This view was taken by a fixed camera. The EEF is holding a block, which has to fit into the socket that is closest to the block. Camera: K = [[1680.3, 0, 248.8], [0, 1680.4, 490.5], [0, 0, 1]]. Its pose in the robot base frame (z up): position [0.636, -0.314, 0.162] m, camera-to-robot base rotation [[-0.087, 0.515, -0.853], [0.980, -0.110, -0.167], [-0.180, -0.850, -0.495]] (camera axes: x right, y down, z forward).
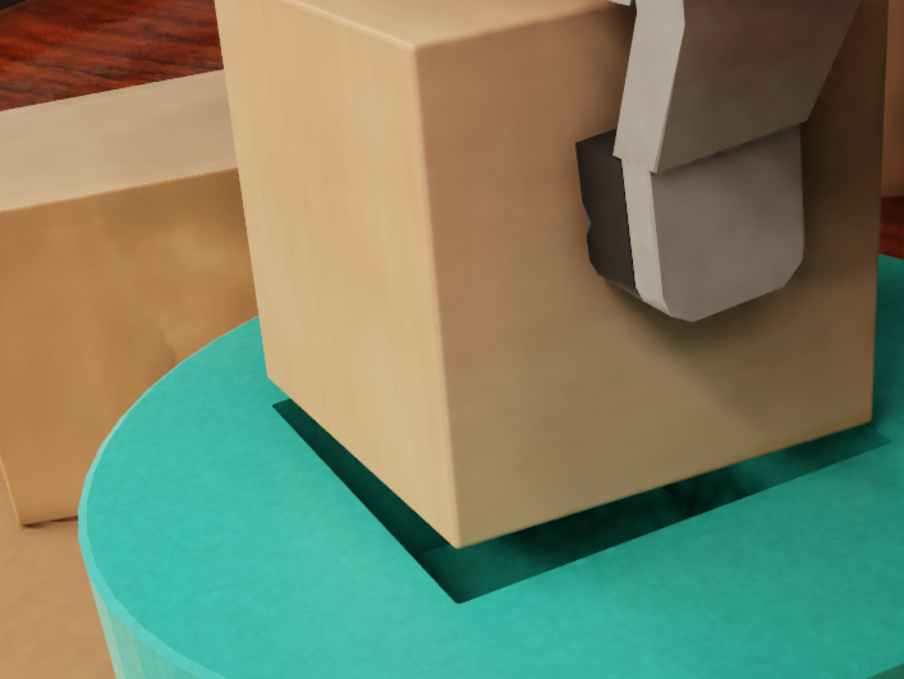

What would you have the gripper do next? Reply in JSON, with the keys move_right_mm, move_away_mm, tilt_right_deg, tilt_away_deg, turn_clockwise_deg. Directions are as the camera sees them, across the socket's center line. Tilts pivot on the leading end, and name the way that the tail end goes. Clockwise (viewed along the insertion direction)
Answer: {"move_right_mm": 0.9, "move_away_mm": 0.2, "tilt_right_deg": -3, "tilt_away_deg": -3, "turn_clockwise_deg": 1}
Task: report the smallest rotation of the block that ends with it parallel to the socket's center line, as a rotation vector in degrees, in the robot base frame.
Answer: [3, 3, 0]
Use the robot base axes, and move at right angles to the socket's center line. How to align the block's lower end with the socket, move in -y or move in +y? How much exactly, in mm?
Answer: +y, 1 mm
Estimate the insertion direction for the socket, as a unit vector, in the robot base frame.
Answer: [0.00, 0.00, -1.00]
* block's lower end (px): (546, 399)
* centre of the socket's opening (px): (555, 421)
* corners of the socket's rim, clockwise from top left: (270, 404), (629, 284), (894, 441), (457, 605)
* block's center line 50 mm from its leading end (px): (529, 27)
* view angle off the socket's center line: 61.0 degrees
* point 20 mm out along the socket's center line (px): (541, 288)
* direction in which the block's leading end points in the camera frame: [0.12, 0.88, 0.45]
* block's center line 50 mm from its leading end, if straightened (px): (508, 36)
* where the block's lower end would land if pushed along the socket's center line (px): (549, 423)
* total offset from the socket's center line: 1 mm
